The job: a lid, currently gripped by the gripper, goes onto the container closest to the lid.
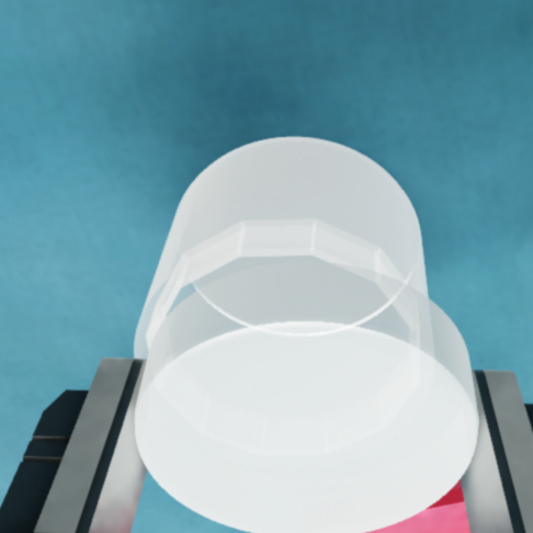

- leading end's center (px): [309, 382]
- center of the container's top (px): [286, 360]
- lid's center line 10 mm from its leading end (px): [307, 431]
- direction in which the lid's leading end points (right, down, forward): [-0.02, -0.57, 0.82]
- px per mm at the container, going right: 5.8
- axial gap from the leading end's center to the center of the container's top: 4.8 mm
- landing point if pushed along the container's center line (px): [311, 362]

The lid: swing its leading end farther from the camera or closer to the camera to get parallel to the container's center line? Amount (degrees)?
farther, 6°

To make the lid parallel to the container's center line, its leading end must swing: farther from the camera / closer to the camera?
farther

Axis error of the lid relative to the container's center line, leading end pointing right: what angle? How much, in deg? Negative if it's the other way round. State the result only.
-1
